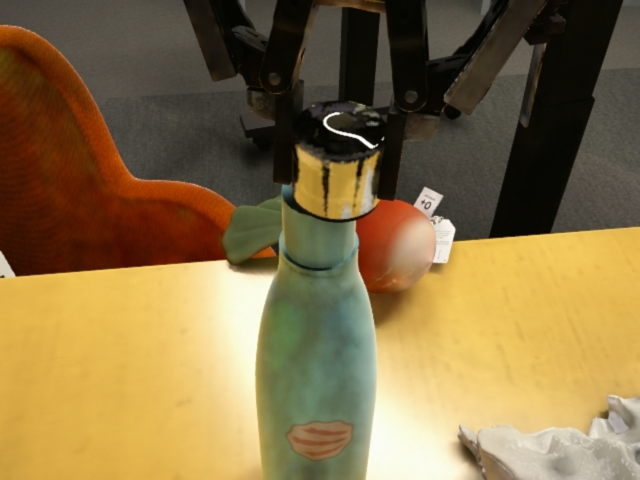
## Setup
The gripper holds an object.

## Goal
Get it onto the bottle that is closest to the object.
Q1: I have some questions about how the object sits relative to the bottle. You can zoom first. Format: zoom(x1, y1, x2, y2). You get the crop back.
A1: zoom(240, 110, 460, 330)
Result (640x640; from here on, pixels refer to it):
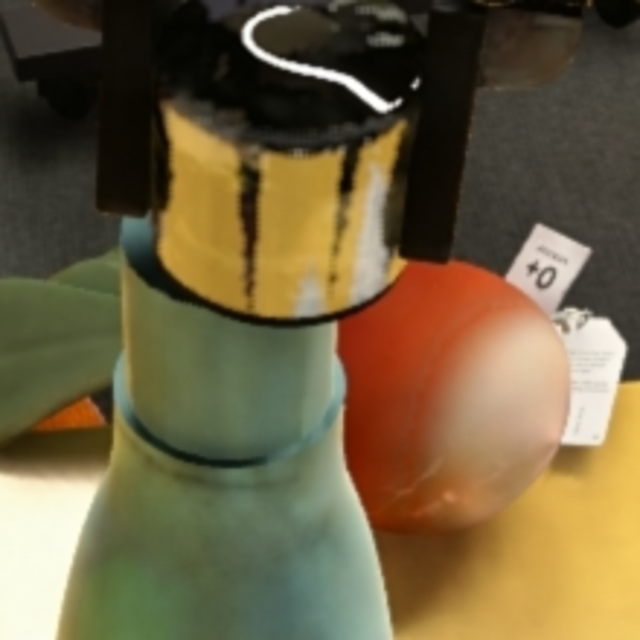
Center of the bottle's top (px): [230, 233]
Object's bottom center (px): [281, 239]
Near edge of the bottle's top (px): [227, 310]
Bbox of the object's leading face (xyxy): [154, 157, 409, 328]
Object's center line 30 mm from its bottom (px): [288, 70]
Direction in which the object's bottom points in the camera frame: [-0.02, 0.70, 0.71]

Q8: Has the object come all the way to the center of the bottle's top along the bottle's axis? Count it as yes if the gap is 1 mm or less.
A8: No
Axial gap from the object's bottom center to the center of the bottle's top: 2.7 mm
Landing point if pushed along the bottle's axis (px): [281, 253]
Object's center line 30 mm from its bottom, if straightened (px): [288, 71]

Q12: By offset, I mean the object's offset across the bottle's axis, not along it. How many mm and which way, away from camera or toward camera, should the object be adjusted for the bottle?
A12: 4.2 mm away from the camera.

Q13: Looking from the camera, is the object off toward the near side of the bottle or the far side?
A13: Near side
